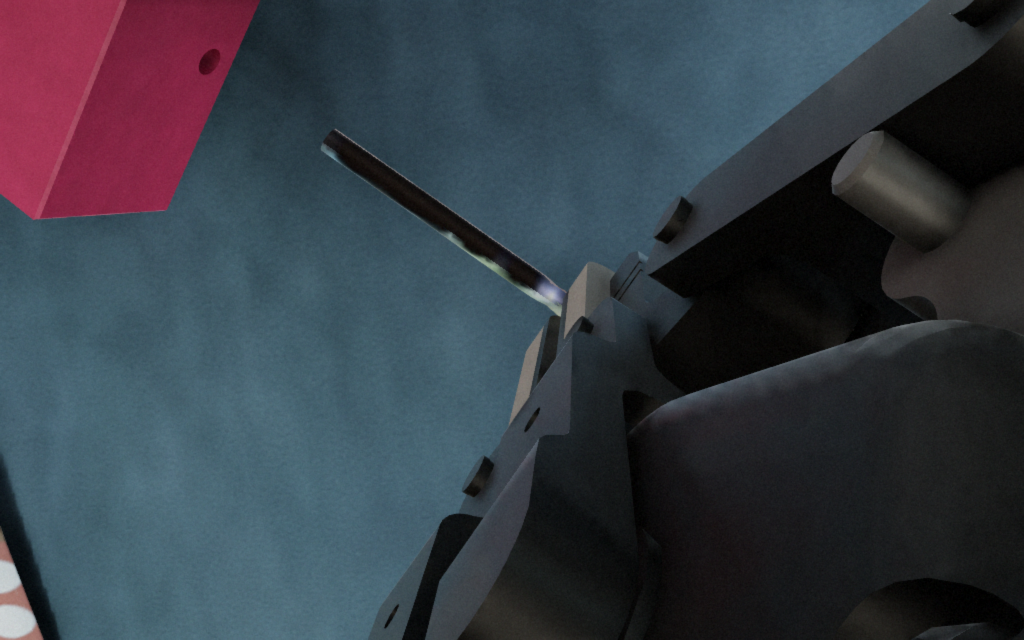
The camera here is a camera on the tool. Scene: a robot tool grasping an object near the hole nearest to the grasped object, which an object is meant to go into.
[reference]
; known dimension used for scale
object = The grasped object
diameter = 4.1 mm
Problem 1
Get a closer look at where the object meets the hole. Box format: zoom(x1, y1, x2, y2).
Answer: zoom(150, 0, 590, 440)
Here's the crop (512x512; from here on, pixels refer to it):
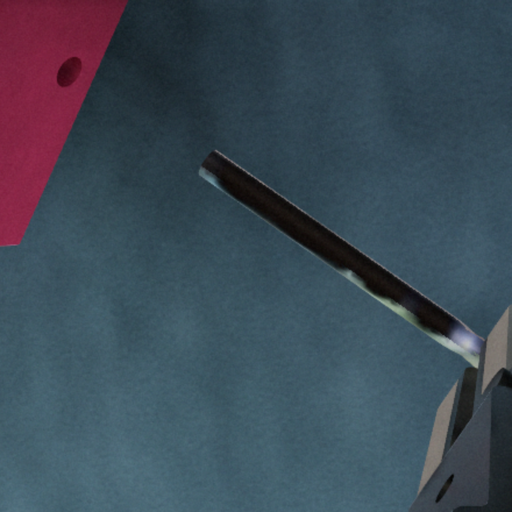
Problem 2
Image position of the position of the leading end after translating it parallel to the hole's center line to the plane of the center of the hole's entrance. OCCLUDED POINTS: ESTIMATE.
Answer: (60, 59)
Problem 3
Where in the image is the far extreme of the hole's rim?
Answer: (77, 77)
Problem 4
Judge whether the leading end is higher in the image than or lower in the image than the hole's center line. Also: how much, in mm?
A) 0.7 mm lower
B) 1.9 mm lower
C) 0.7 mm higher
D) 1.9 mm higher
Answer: C
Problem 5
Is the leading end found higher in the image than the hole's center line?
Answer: yes
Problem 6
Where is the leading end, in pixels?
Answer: (208, 162)
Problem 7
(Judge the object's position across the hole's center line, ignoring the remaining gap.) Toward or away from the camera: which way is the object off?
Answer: Toward the camera
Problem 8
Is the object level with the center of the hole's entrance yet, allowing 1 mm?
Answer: no
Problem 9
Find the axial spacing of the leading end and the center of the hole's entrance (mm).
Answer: 27.6
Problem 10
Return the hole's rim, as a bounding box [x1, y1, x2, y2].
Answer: [56, 56, 81, 87]
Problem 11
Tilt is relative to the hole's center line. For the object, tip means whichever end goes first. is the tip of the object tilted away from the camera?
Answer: no
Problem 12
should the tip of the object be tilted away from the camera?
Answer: yes
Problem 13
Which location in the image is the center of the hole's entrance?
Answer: (69, 72)
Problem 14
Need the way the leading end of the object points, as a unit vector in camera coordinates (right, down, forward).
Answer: [-0.82, -0.57, 0.04]
